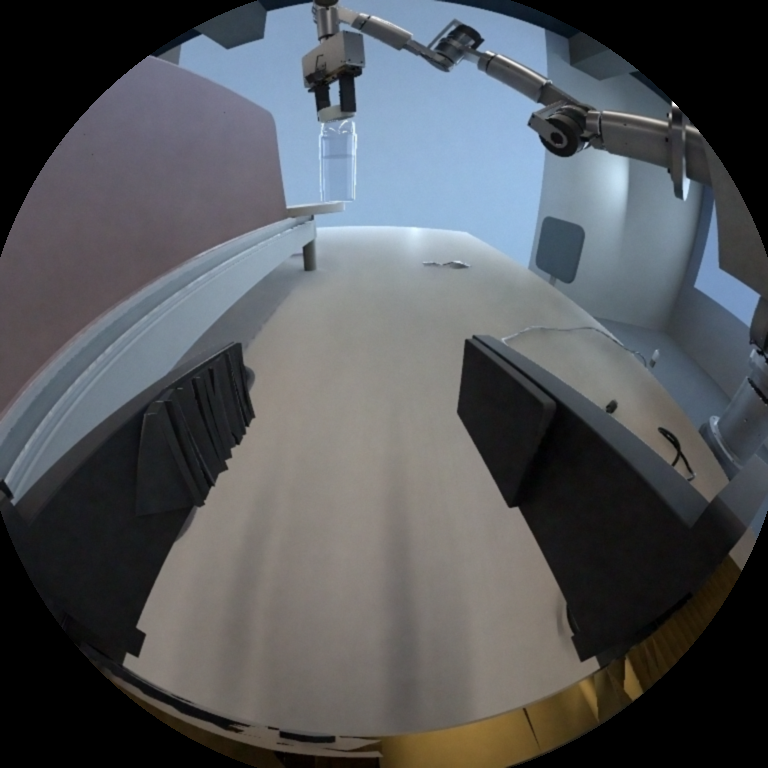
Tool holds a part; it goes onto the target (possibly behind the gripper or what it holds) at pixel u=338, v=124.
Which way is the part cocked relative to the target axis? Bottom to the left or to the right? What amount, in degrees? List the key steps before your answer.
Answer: Bottom at (338, 119)
20 mm back along its center line: (336, 110)
If it were straight, that would be at (338, 110)
The difference has a component of 2.3 px to the left
At about 0.53 px/mm, that's 2.3 / 0.53 = 4.3 mm
Its tail end leans asin(4.3 / 20) = 12° that way, so its bottom points to the right
Final answer: 12 degrees right
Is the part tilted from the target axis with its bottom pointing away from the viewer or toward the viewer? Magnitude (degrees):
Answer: 9 degrees away
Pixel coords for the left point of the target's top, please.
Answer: (321, 125)
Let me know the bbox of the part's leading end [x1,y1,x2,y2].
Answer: [320, 115, 355, 123]
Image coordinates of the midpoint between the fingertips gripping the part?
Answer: (336, 115)
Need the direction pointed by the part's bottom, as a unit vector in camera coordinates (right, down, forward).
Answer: [0.17, 0.64, 0.75]
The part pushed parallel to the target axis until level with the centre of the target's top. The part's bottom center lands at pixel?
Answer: (338, 124)
